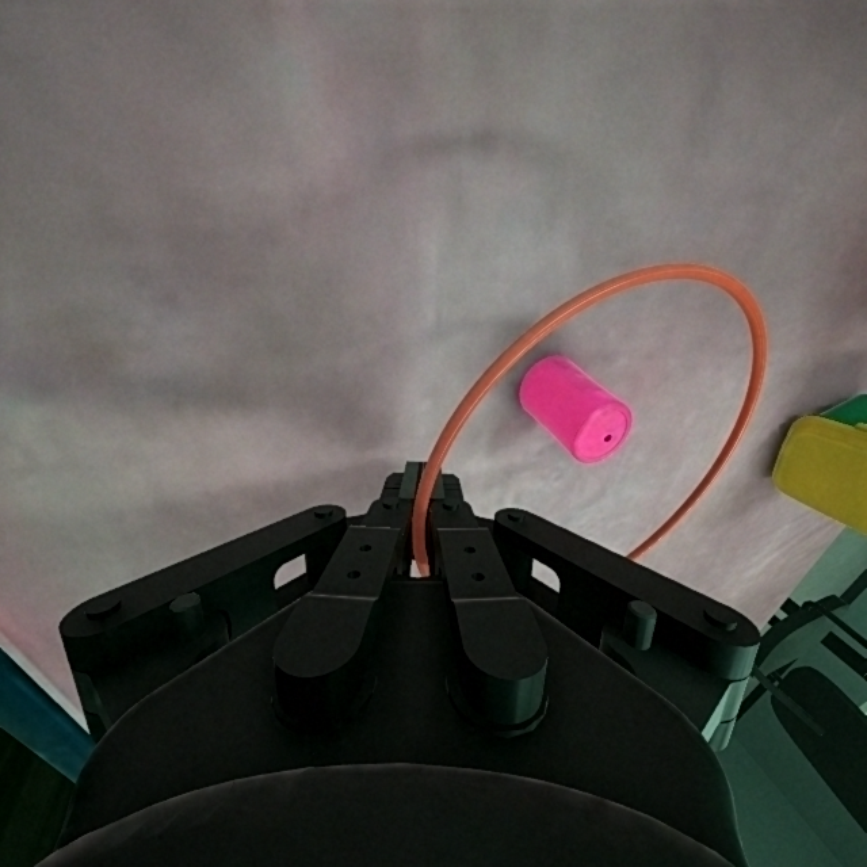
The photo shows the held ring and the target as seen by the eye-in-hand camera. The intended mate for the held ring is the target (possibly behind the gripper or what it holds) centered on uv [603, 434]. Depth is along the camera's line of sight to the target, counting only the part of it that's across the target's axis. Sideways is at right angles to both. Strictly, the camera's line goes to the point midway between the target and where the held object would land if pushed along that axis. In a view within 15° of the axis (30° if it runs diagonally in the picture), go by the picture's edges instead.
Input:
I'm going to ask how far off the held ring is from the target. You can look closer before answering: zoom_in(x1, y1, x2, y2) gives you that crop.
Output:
zoom_in(320, 190, 820, 690)
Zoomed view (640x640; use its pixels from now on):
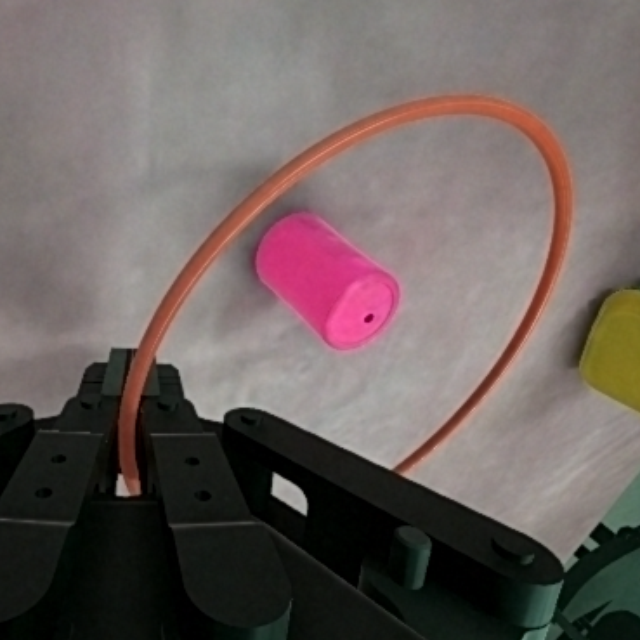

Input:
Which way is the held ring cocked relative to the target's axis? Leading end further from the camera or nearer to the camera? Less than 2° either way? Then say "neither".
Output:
nearer

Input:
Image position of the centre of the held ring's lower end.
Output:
(355, 367)

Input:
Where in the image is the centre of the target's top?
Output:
(362, 314)

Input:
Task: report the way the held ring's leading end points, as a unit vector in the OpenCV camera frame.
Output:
[-0.37, -0.51, 0.78]

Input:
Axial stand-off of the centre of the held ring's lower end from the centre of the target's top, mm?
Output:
12.9 mm

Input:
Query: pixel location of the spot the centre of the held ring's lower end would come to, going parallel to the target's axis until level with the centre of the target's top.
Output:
(328, 342)

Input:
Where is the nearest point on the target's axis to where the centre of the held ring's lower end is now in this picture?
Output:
(393, 337)
